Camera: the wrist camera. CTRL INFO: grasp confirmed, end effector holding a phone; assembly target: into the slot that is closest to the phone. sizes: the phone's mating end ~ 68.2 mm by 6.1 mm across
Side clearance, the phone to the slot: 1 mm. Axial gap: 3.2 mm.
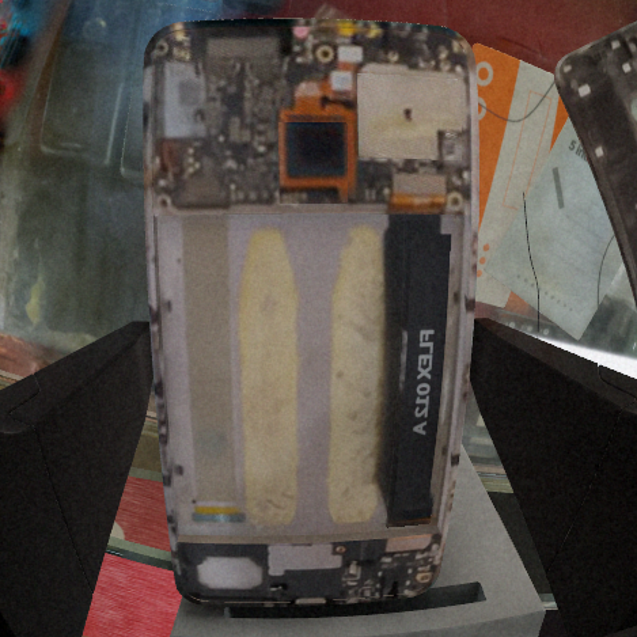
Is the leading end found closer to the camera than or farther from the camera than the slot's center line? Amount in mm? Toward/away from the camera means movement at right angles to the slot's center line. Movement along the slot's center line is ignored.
farther, 0.3 mm
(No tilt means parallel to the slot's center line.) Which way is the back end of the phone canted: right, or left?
It's canted right.
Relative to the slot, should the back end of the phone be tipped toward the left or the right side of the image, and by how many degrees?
Toward the left side, 4 degrees
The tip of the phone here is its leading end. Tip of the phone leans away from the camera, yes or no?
No
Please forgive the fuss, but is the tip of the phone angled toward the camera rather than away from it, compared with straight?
Yes
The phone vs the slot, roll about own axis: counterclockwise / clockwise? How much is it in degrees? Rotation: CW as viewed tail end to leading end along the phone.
counterclockwise, 4°
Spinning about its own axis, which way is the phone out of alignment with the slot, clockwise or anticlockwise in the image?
It's out anticlockwise.
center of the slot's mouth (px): (355, 605)
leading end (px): (307, 599)
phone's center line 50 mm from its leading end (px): (311, 437)
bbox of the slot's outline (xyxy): [222, 581, 486, 617]
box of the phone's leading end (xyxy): [190, 583, 422, 605]
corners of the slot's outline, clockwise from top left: (227, 597), (479, 581), (486, 600), (222, 617)
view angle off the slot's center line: 43°
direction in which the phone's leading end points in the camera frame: [0.01, 0.99, 0.13]
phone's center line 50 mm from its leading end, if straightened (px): (296, 441)
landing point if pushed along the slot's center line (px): (307, 606)
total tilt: 4°
